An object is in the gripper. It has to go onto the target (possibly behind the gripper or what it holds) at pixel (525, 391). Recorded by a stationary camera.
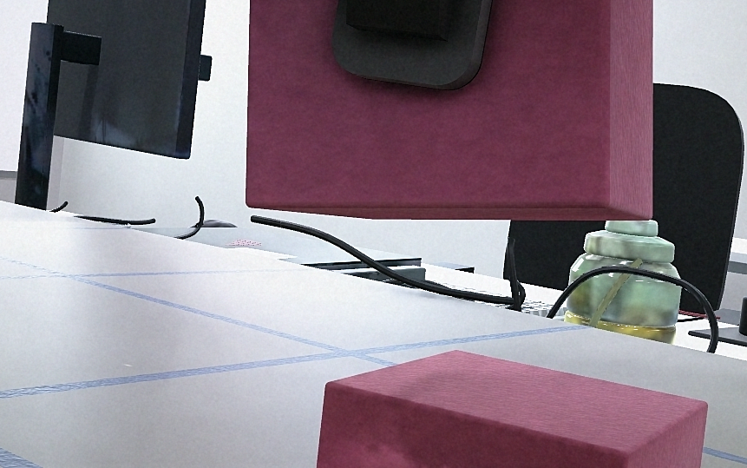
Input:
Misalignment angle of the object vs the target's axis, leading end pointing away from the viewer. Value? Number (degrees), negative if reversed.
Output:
-5
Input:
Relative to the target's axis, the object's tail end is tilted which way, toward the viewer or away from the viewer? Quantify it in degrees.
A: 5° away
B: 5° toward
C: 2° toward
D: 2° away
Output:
A
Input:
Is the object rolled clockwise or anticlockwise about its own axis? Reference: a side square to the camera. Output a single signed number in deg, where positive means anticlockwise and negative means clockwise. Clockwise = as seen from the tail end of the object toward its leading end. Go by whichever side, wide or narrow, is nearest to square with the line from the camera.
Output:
-15
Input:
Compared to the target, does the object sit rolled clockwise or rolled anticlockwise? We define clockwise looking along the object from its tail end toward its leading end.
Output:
anticlockwise
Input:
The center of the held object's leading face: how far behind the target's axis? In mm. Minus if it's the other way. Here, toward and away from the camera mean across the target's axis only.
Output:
-28.4
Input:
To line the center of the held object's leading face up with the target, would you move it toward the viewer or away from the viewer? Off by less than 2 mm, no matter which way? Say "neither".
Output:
away
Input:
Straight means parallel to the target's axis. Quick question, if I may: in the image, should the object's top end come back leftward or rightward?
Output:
It should come back 6° rightward.
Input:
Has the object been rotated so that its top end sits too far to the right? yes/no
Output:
no
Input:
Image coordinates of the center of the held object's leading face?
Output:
x=466, y=214
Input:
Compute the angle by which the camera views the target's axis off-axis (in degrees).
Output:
78
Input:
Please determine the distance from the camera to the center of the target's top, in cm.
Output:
23.1 cm
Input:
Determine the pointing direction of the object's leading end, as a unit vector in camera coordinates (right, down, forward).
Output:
[-0.02, 1.00, -0.05]
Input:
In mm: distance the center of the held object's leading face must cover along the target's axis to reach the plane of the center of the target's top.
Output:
35.1 mm
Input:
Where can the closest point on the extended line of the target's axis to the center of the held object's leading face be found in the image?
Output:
x=546, y=215
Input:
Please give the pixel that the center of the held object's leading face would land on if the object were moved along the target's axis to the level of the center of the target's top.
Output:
x=443, y=413
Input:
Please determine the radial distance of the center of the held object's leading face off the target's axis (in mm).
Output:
31.9
